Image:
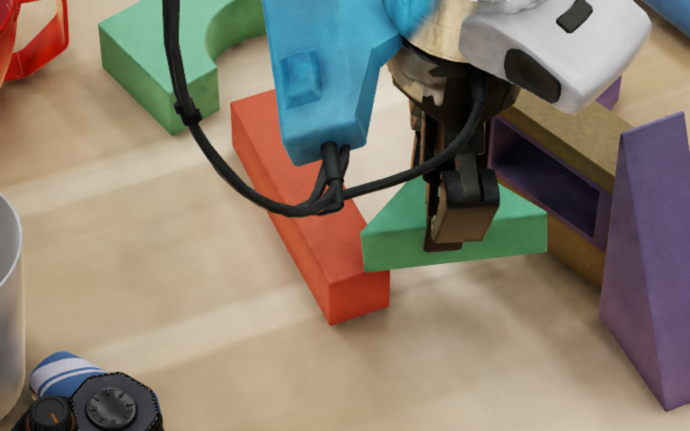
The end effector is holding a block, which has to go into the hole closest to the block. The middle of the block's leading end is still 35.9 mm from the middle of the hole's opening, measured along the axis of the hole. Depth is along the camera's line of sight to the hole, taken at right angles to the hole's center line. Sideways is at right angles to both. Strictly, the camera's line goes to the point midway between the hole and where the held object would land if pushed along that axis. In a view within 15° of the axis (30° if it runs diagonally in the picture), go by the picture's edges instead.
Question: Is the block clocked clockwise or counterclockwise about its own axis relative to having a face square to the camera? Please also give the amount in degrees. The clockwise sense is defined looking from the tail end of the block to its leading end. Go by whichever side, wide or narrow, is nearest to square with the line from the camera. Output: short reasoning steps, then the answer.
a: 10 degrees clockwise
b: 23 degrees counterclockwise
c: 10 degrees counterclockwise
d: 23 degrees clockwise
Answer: Across its leading end, its midline runs from [439, 166] to [548, 230]
Square to the camera, that would run from [442, 153] to [544, 243]
So it's rolled about 23° counterclockwise
Answer: b
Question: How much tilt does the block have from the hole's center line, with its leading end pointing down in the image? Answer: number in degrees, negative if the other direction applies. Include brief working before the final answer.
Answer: Leading end at [493, 198]
50 mm back along its center line: [438, 260]
If it were straight, that would be at [430, 248]
The difference has a component of 14.5 px down in the image
At about 1.86 px/mm, that's 14.5 / 1.86 = 7.8 mm
Its tail end leans asin(7.8 / 50) = 9° that way, so its leading end points up in the image
Answer: -9
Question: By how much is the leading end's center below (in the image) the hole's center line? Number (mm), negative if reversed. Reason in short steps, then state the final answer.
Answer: Leading end at [493, 198], hole at [544, 178]
Gap along the axis ≈ 35.9 mm
Pushed straight in, it lands at [536, 163]
Its miss has a component of 15.7 px up in the image
Scale that way ≈ 1.8 px/mm
Offset = 15.7 / 1.8 = 8.7 mm
Answer: -8.7
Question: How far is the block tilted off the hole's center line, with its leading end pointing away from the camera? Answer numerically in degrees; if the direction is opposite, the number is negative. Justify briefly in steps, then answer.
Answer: Leading end at [493, 198]
50 mm back along its center line: [438, 260]
If it were straight, that would be at [430, 248]
The difference has a component of 2.9 px farther from the camera
At about 0.9 px/mm, that's 2.9 / 0.9 = 3.2 mm
Its tail end leans asin(3.2 / 50) = 4° that way, so its leading end points closer to the camera
Answer: -4
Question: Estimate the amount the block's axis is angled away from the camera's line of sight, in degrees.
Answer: 63
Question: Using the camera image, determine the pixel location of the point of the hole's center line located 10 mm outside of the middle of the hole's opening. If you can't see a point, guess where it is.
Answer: [532, 187]
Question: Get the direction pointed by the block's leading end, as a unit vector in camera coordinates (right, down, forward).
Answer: [0.62, -0.67, 0.41]
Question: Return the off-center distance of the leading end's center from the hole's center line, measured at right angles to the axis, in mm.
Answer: 9.4
